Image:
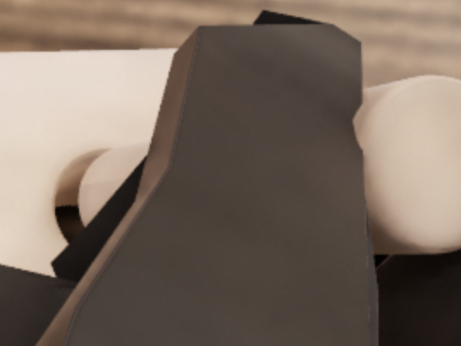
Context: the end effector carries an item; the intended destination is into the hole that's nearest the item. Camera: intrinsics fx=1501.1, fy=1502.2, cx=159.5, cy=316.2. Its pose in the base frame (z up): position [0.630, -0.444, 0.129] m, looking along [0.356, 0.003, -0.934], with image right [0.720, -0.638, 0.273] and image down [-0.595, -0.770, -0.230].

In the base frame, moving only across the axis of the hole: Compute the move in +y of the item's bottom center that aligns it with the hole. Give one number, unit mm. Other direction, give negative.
1
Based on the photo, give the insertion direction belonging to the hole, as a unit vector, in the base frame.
[0.00, 0.00, -1.00]
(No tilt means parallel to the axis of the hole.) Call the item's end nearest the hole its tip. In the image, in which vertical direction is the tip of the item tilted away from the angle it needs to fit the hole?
Up
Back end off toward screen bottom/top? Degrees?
Toward screen bottom, 14°
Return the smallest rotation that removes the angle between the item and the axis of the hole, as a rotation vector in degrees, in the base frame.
[-13, 6, 0]
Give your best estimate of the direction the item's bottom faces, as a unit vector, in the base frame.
[0.11, 0.23, -0.97]
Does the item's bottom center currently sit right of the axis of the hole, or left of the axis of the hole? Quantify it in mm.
1 mm right
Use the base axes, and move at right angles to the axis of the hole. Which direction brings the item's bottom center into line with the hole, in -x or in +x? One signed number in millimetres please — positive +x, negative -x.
0
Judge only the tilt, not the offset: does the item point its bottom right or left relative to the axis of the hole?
left
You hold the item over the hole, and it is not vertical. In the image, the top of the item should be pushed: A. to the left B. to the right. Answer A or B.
A
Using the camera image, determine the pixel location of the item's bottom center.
[130, 201]
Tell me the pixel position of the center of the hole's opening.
[114, 206]
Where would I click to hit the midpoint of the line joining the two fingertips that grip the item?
[295, 220]
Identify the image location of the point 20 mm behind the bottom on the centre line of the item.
[221, 186]
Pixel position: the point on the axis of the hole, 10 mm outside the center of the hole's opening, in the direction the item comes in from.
[146, 167]
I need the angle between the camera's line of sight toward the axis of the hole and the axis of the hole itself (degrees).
23
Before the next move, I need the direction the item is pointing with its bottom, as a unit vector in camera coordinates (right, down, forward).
[-0.33, -0.02, 0.94]
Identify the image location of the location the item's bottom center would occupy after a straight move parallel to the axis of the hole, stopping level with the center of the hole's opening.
[124, 209]
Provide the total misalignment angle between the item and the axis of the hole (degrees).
15
